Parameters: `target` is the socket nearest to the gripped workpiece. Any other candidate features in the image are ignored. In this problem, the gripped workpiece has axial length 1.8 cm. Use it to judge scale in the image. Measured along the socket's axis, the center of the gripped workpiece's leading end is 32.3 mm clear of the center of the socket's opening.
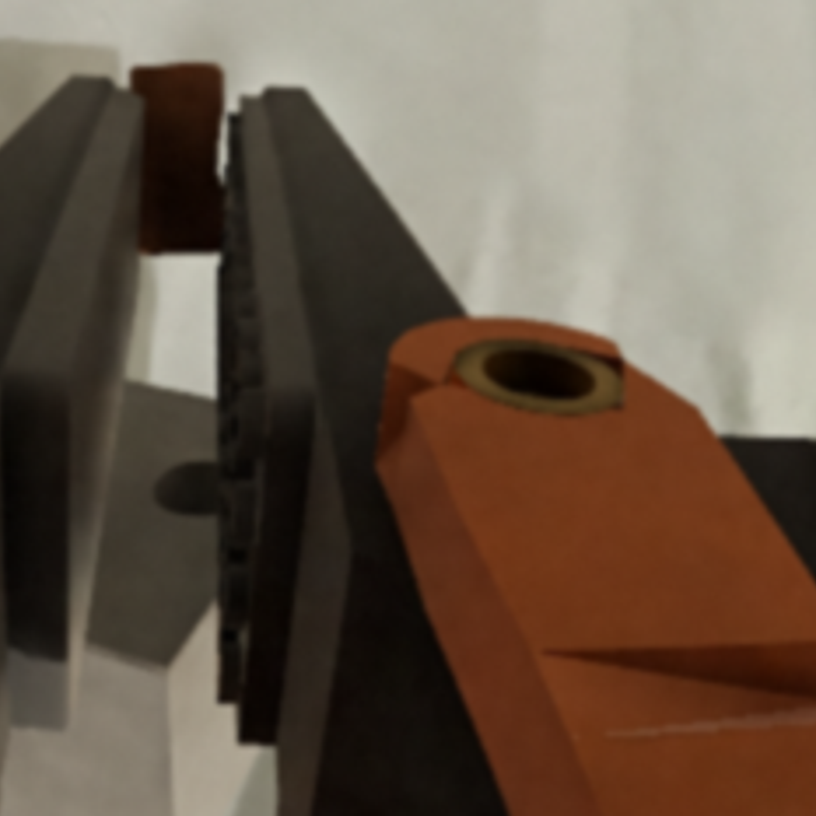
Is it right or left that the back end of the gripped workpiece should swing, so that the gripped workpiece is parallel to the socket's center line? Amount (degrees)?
0 degrees
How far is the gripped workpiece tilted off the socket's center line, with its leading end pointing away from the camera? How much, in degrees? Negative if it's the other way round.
-15
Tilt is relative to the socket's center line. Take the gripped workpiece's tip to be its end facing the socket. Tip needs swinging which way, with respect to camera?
Away from the camera.
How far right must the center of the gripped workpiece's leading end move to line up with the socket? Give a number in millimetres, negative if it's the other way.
1.6
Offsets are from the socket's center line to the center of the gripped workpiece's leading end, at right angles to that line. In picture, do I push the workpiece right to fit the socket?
Yes
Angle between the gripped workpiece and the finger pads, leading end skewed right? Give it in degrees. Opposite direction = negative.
5
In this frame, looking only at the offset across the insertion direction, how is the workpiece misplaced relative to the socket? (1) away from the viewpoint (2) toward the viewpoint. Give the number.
2
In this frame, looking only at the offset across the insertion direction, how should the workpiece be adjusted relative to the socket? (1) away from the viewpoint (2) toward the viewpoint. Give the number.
1
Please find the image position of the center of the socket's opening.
[203, 487]
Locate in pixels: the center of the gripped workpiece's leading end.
[183, 255]
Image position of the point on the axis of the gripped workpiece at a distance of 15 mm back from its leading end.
[178, 92]
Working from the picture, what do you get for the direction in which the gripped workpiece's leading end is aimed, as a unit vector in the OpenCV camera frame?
[0.03, 0.98, 0.21]
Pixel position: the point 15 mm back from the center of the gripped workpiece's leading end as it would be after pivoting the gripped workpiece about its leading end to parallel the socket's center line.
[179, 98]
